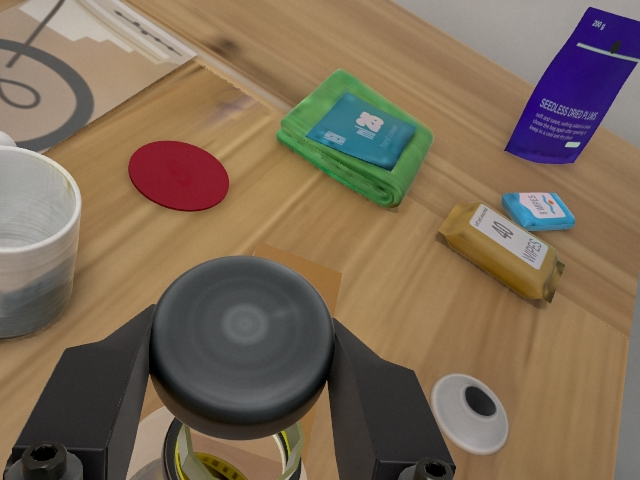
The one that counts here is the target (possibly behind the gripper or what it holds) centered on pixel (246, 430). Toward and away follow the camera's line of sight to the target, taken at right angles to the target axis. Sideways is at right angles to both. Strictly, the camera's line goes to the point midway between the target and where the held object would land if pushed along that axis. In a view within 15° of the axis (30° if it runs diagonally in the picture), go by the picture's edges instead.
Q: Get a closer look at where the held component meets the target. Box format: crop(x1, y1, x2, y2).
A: crop(0, 110, 370, 480)
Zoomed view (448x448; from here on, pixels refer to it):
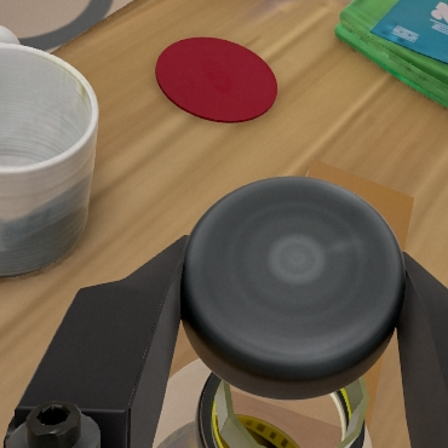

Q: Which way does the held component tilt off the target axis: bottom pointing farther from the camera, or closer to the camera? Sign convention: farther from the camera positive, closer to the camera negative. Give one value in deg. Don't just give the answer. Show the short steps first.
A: Bottom at (291, 294)
10 mm back along its center line: (295, 268)
If it were straight, that would be at (306, 264)
The difference has a component of 7.4 px closer to the camera
At about 4.53 px/mm, that's 7.4 / 4.53 = 1.6 mm
Its tail end leans asin(1.6 / 10) = 9° that way, so its bottom points farther from the camera
Answer: 9

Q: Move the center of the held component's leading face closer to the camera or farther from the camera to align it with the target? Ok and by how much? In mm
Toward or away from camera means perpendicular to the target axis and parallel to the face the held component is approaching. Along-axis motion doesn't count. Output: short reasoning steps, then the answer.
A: Bottom at (291, 294), target at (298, 388)
Gap along the axis ≈ 42.5 mm
Pushed straight on, it lands at (244, 393)
Its miss has a component of 30.0 px closer to the camera
Scale that way ≈ 4.04 px/mm
Offset = 30.0 / 4.04 = 7.4 mm
Answer: Farther, 7.4 mm

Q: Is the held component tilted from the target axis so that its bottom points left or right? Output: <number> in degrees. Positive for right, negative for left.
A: 7

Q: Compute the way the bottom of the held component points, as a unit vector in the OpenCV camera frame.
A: [-0.17, 0.61, 0.78]

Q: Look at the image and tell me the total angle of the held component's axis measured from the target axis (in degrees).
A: 12°

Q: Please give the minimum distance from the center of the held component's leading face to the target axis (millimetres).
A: 12.9 mm
